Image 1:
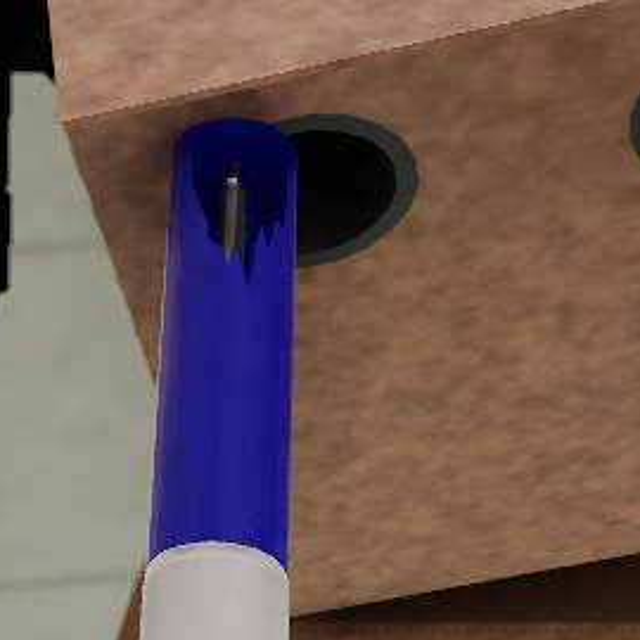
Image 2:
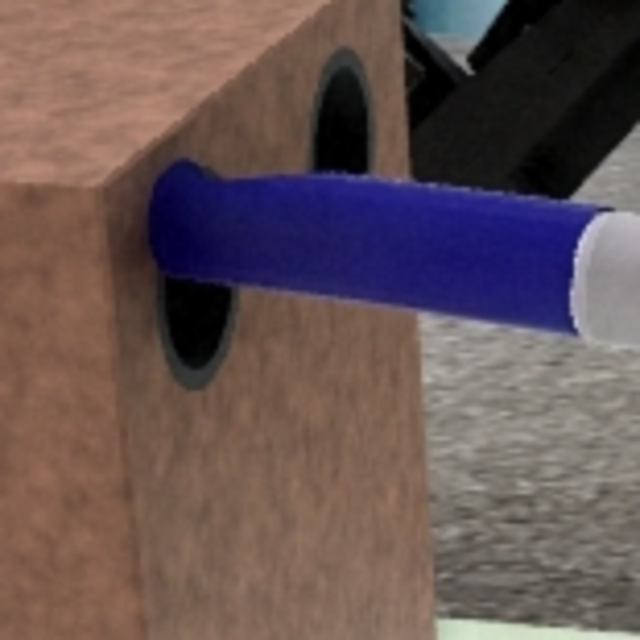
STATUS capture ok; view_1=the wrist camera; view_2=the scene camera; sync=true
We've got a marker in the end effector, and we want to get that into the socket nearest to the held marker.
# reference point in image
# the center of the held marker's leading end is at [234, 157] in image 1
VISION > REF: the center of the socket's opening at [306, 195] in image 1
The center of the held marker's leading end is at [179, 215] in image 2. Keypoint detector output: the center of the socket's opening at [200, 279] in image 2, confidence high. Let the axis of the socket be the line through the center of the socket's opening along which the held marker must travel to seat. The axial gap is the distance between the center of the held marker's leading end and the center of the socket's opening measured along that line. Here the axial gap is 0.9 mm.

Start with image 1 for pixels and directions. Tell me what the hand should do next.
Swing the marker's tail end 9° to the right, pivoting on its leading end. Shift the marker 0.5 cm to the right and 0.7 cm further from the camera. Then slide it straight in.

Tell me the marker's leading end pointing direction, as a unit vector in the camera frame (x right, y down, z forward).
[0.05, -0.88, 0.47]

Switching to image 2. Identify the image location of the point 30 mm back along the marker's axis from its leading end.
[504, 258]

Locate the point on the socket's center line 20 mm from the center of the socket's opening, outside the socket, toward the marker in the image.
[422, 294]

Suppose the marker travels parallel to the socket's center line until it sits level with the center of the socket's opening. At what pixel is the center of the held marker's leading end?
[169, 215]

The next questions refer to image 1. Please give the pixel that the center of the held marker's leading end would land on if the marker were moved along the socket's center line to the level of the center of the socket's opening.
[233, 148]

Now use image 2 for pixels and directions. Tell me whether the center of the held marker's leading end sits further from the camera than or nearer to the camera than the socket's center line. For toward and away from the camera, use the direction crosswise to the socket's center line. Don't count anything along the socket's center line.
Nearer

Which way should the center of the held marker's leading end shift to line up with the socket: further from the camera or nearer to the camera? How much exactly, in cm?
Further, 0.7 cm
